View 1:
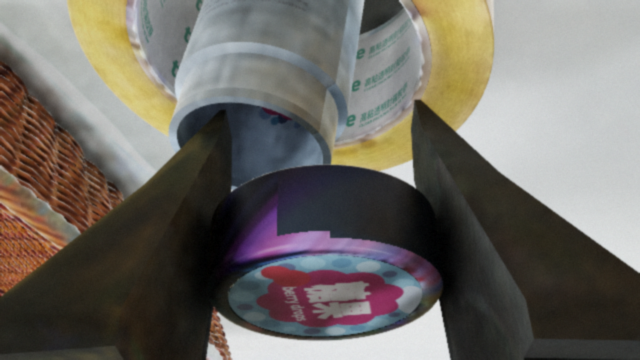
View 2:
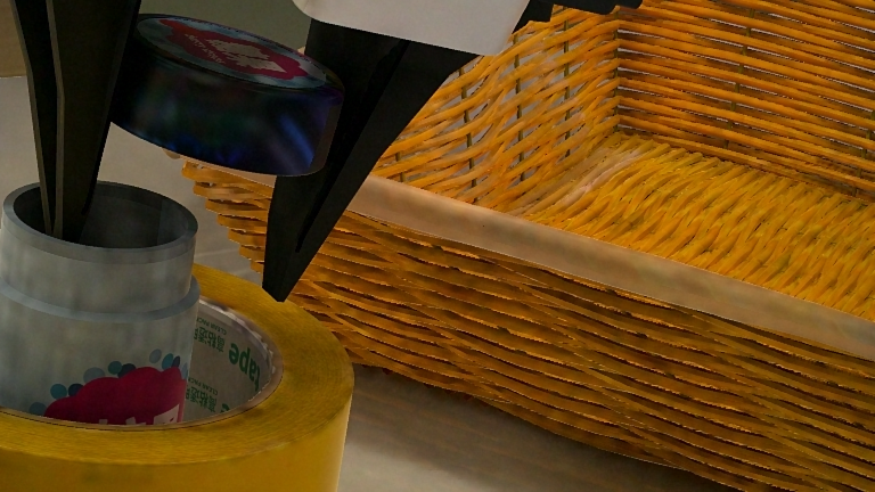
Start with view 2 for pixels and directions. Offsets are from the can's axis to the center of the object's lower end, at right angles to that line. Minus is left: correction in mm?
-19.7 mm

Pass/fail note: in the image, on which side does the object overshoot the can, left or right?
Right

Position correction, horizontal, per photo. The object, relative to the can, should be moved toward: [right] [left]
Left

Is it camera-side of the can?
No.

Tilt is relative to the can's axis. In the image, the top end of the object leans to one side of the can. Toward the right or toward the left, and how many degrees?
Toward the right, 8°

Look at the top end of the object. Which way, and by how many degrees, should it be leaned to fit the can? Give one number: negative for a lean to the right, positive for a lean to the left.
+8°

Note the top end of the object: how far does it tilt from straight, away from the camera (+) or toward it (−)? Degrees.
4°

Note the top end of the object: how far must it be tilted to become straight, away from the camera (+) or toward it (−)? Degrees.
-4°
